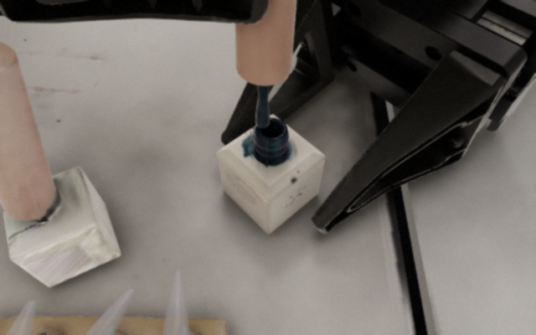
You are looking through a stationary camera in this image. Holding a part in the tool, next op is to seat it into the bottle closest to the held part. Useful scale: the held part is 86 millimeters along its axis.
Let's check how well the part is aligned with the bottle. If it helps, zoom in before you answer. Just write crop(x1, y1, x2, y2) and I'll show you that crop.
crop(190, 60, 320, 190)
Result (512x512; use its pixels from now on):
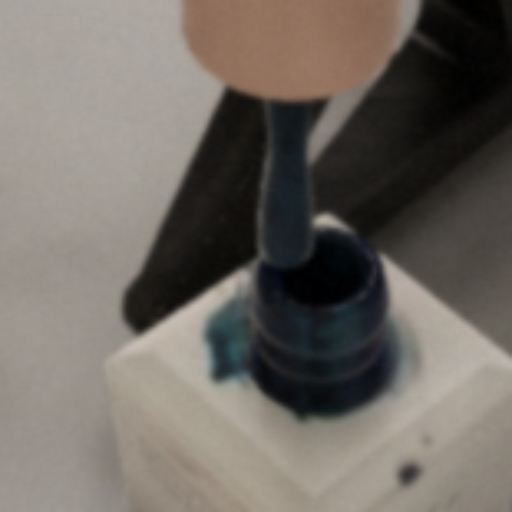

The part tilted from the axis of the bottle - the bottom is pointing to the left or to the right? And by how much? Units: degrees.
1° left

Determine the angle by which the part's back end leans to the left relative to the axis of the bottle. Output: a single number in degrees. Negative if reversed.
-1

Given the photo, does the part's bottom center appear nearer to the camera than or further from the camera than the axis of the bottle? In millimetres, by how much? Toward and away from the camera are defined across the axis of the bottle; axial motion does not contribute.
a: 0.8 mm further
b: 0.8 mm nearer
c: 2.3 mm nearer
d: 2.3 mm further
c

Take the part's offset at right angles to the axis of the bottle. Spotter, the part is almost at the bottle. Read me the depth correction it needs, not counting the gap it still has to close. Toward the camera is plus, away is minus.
-2.3 mm
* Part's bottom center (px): [285, 257]
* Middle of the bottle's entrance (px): [320, 268]
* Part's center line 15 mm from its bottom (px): [288, 128]
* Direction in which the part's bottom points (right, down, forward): [-0.03, 0.57, 0.82]
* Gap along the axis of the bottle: 4.1 mm
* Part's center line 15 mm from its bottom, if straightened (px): [283, 126]
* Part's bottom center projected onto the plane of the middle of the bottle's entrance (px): [285, 288]
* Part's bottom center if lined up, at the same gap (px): [321, 237]
